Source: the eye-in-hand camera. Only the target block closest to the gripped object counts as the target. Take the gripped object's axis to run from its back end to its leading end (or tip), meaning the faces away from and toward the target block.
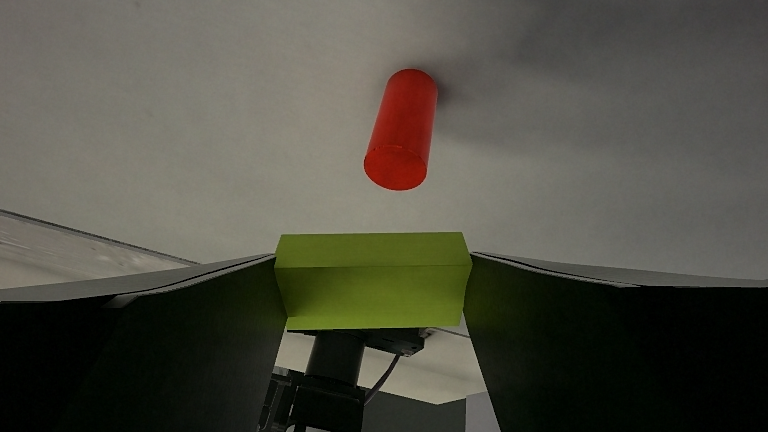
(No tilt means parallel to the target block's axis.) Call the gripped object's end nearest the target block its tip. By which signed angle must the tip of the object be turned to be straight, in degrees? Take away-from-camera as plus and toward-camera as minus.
-19°
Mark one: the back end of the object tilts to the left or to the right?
right
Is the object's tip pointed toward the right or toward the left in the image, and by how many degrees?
Toward the left, 9°
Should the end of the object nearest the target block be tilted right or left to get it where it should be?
right
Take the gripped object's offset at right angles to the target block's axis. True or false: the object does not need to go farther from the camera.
False
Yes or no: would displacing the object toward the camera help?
No
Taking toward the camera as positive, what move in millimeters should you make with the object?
-3.8 mm
